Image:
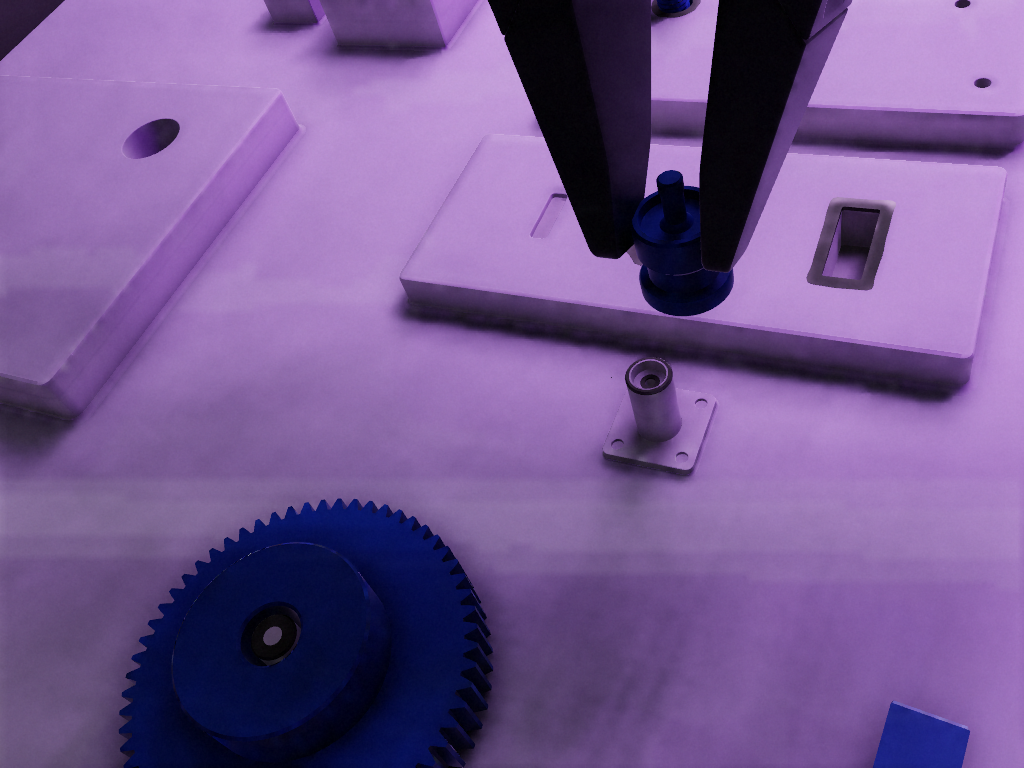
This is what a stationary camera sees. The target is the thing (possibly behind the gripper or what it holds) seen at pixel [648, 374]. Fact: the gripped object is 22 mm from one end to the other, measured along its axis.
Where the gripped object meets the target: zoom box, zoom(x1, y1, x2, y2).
zoom(550, 160, 850, 460)
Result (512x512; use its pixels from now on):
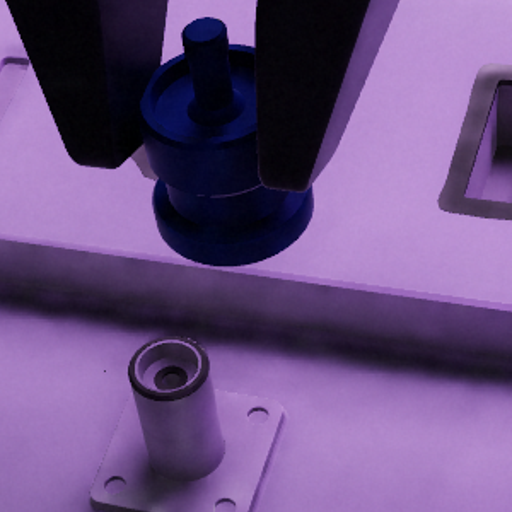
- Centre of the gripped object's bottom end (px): (234, 213)
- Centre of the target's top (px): (167, 365)
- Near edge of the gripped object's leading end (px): (246, 269)
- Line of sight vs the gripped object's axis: 45°
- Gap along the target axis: 19.3 mm
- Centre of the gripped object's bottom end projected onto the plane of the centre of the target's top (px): (254, 343)
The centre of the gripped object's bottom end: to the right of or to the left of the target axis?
Right
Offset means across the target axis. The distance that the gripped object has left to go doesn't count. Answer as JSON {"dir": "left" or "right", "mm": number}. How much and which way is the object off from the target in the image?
{"dir": "right", "mm": 9.1}
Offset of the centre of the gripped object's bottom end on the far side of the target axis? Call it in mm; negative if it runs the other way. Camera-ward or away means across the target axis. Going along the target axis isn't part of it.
0.8
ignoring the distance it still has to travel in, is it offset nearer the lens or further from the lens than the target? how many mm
further from the lens, 0.8 mm
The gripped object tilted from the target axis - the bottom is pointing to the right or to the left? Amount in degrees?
Right, 1°
